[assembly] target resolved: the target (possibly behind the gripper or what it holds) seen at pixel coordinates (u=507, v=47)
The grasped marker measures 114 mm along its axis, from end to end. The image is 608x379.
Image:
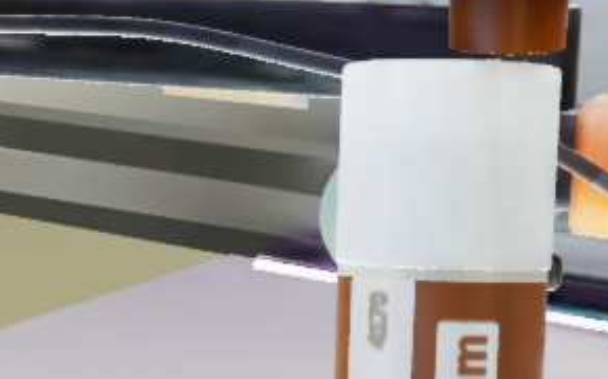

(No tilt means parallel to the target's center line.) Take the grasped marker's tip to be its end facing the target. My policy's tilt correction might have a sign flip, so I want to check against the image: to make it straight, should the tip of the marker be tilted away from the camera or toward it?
The tip should be tilted toward the camera.
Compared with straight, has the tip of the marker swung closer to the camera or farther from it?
farther
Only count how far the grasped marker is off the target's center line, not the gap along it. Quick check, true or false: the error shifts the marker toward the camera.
False
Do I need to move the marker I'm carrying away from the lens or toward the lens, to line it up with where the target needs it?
I need to move it toward the lens.
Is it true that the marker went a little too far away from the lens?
Yes
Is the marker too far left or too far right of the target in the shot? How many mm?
Left, 4 mm
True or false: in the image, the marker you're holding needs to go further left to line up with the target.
False
